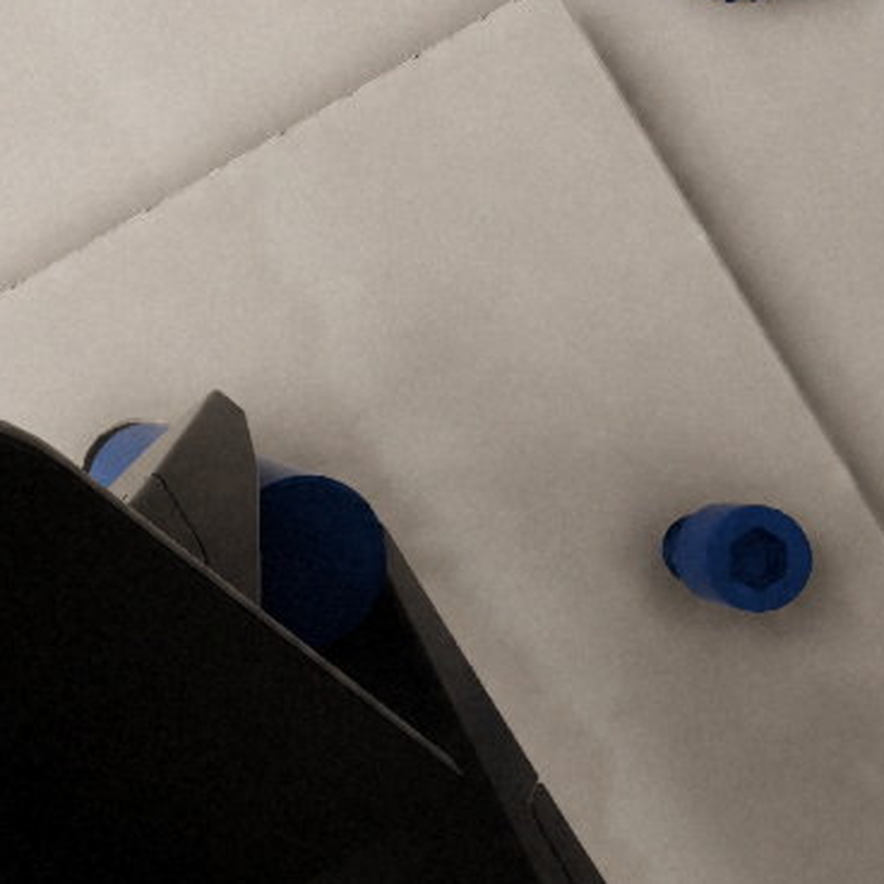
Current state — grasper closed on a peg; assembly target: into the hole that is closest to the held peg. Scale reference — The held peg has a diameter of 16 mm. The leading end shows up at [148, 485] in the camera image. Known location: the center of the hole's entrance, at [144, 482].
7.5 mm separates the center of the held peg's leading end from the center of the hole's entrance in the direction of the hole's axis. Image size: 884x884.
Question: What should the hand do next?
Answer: Tilt the peg's back end 13° left and 7° up in the image, pivoting on its leading end. Then push it straight in.

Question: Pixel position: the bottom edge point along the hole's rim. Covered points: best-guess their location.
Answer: [144, 546]

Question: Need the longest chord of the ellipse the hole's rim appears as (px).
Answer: 128 px

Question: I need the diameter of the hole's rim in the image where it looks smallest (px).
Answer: 125 px

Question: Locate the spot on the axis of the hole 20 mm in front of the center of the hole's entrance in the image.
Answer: [152, 484]

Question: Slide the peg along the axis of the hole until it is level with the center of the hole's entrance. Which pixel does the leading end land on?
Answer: [145, 484]
